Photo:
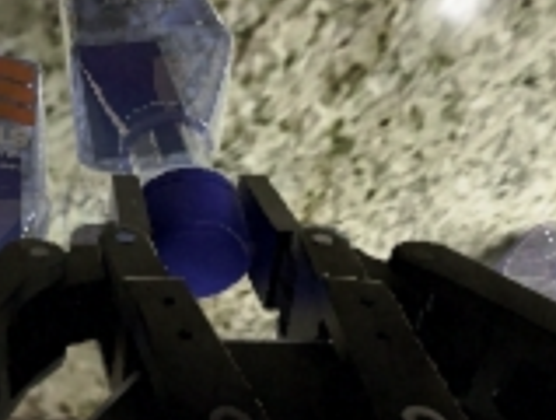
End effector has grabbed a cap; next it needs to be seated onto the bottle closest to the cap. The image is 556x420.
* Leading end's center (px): [184, 209]
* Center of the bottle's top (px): [178, 192]
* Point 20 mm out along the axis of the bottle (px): [192, 235]
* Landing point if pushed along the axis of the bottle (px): [174, 176]
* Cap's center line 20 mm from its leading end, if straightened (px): [200, 259]
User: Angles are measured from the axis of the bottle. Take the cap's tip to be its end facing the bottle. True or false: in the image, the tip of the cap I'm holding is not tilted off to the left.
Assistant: True
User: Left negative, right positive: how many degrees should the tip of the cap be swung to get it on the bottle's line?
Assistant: -5°
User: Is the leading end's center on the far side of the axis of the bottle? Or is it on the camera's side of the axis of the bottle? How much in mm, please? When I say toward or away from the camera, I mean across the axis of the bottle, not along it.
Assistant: Camera's side, 7 mm
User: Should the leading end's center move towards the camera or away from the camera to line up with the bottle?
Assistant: Away
